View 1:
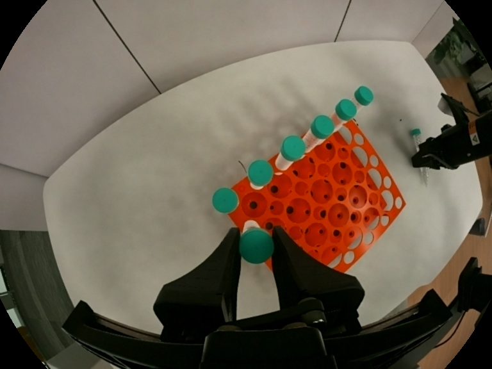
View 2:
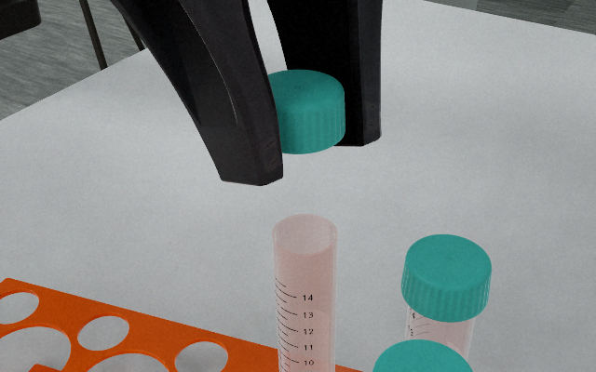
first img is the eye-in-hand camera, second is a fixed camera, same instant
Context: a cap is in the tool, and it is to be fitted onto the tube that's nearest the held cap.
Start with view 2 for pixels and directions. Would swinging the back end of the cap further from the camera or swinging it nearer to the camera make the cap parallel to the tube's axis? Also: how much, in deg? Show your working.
If it were straight, the cap would be seen about 60° from end-on
It's seen about 60° from end-on
Its back end leans 60 - 60 = 0°
So: 0 deg
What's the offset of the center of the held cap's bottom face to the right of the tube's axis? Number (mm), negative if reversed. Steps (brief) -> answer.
Leading end at [297, 130], tube at [304, 233]
Gap along the axis ≈ 30.6 mm
Pushed straight on, it lands at [299, 236]
Its miss has a component of 5.8 px to the left
Scale that way ≈ 3.98 px/mm
Offset = 5.8 / 3.98 = 1.5 mm
So: -1.5
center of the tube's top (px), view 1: [252, 236]
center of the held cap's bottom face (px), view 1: [256, 244]
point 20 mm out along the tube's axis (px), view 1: [253, 240]
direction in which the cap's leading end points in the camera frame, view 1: [0.03, 0.11, 0.99]
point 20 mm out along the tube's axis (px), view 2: [304, 167]
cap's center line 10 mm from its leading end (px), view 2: [297, 89]
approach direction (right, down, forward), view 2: [0.01, 0.82, 0.57]
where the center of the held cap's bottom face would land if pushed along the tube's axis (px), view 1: [255, 236]
